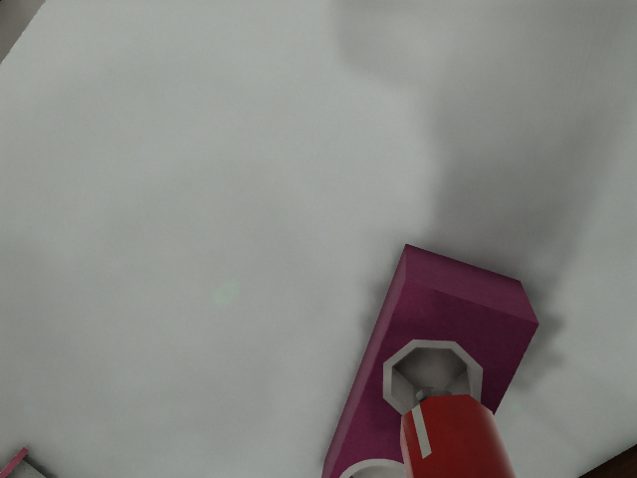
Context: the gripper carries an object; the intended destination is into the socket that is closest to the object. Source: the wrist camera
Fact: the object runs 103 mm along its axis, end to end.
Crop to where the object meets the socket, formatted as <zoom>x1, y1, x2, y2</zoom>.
<zoom>300, 208, 570, 478</zoom>
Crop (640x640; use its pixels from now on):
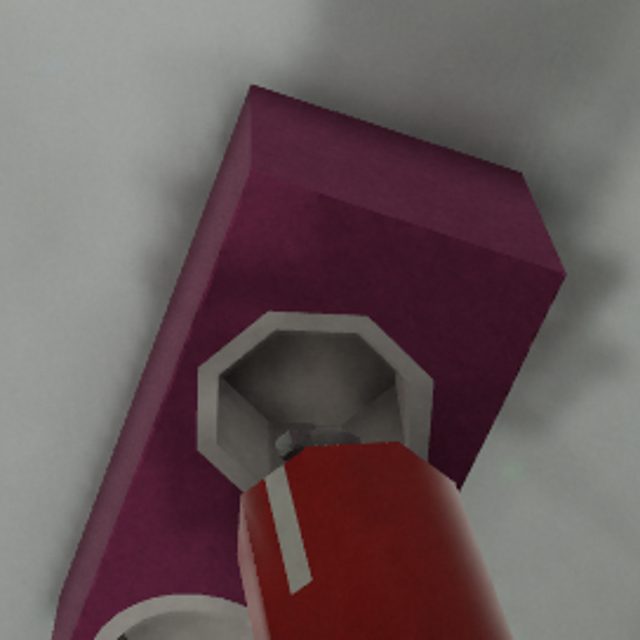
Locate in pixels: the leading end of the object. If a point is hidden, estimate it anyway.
(324, 447)
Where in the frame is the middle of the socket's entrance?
(312, 415)
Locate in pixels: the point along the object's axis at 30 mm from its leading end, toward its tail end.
(366, 596)
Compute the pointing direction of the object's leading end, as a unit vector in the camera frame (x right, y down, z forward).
[-0.05, -0.53, 0.85]
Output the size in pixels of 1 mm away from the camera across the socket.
4.8
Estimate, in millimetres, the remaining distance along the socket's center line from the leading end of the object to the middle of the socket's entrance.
18 mm
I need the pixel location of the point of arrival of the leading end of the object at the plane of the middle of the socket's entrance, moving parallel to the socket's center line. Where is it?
(319, 389)
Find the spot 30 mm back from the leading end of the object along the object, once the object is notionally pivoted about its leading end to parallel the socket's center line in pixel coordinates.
(333, 563)
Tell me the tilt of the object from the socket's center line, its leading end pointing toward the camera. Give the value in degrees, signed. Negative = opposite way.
14
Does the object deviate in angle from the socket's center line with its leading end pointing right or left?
left
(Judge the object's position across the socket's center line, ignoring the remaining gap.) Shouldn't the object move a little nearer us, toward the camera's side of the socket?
No
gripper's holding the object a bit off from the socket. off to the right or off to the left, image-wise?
to the right
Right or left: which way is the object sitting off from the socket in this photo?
right
